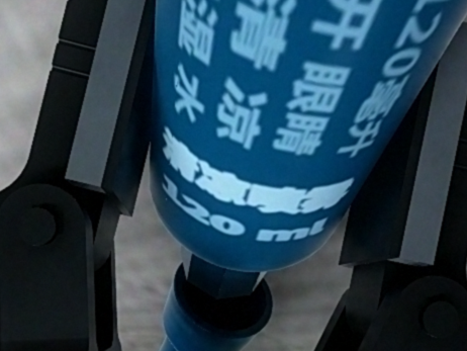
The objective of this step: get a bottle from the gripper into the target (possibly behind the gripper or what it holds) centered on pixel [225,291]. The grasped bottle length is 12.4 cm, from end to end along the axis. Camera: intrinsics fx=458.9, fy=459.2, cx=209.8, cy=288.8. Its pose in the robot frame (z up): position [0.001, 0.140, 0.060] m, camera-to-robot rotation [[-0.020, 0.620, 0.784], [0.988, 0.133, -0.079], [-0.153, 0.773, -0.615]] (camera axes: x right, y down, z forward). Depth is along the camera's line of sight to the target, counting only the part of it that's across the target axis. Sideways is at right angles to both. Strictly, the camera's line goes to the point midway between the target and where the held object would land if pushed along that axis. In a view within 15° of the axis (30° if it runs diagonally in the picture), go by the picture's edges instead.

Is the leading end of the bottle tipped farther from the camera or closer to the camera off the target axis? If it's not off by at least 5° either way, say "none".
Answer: Farther
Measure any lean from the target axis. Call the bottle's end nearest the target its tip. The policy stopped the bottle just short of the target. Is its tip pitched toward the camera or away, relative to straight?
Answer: Its tip is pitched away from the camera.
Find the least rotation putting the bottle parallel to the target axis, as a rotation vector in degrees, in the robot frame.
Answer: [-2, -6, -9]
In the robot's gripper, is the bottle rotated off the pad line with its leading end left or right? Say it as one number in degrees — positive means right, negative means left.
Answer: 0
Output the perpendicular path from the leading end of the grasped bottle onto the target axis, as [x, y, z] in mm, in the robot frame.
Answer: [1.1, 3.6, 1.9]
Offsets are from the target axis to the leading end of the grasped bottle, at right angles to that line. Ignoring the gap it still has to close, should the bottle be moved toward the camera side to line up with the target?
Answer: Yes
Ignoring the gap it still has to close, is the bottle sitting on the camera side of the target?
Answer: No
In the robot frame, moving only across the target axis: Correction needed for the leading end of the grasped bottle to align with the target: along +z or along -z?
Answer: +z
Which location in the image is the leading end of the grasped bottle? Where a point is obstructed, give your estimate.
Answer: (223, 261)
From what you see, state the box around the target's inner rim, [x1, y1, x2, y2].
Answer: [182, 255, 265, 330]
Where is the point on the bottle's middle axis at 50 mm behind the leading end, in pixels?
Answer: (275, 89)
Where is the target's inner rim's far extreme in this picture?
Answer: (240, 263)
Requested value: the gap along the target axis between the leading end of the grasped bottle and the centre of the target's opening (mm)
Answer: 9 mm
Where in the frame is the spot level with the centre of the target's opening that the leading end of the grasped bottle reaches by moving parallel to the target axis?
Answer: (212, 281)
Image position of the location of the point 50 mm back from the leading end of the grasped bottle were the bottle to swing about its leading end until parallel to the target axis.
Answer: (321, 83)
